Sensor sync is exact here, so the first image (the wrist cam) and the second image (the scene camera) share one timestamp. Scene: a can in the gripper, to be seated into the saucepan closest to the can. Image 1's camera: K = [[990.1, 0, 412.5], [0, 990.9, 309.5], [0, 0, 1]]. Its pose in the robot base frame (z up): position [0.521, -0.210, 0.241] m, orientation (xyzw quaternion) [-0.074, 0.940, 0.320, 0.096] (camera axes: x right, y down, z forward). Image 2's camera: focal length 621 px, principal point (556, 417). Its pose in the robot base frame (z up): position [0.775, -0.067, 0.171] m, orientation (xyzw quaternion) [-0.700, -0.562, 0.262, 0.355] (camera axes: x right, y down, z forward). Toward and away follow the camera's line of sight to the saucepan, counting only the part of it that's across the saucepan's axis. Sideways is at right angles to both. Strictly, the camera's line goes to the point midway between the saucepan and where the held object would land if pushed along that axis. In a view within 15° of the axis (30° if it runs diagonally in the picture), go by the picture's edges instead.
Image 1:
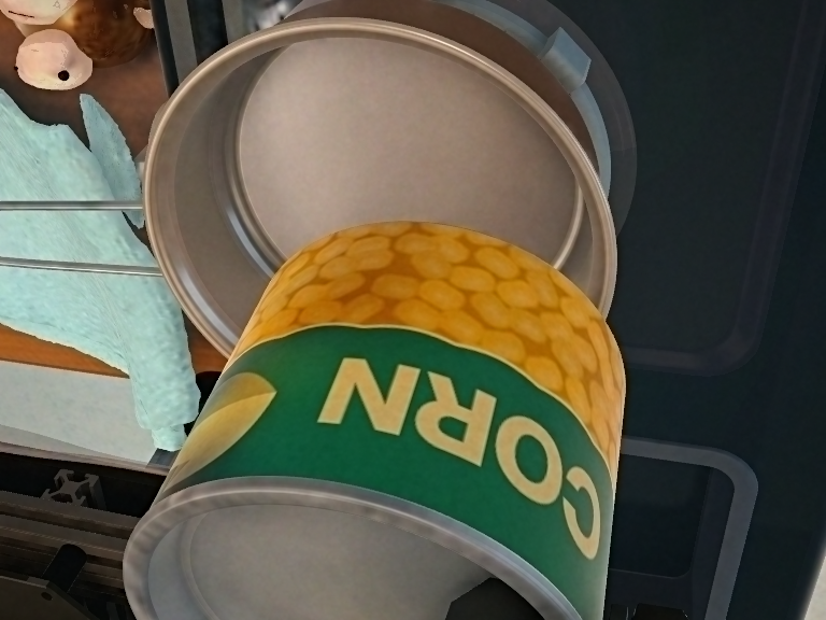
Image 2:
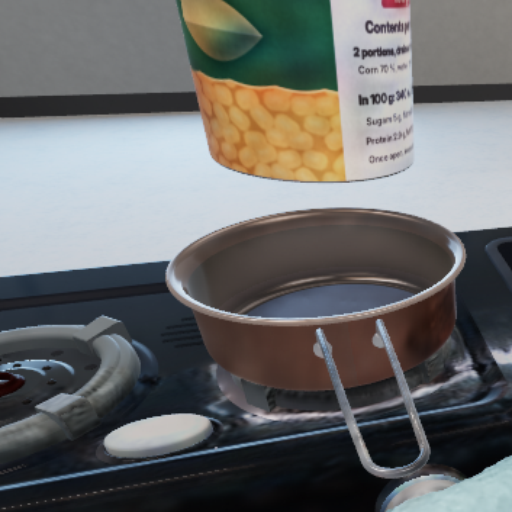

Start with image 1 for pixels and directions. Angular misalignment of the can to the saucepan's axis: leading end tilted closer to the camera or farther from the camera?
Closer

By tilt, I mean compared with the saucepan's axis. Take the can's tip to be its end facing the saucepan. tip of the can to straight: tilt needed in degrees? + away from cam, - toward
+4°

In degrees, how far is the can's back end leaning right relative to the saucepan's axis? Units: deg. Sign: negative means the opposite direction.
1

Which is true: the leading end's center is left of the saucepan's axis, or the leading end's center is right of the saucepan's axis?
Right

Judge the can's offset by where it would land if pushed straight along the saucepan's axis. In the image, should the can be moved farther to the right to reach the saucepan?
No
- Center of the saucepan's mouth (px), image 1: (371, 256)
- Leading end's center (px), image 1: (435, 370)
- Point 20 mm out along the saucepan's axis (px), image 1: (343, 314)
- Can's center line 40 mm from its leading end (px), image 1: (379, 557)
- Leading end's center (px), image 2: (317, 154)
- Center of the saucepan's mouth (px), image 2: (325, 255)
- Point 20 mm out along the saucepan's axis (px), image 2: (313, 197)
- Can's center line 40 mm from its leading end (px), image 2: (301, 17)
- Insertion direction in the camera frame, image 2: [-0.03, 0.79, 0.61]
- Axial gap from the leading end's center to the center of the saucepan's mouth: 28.2 mm
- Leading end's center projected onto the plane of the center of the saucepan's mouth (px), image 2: (332, 234)
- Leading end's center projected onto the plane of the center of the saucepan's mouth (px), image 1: (465, 280)
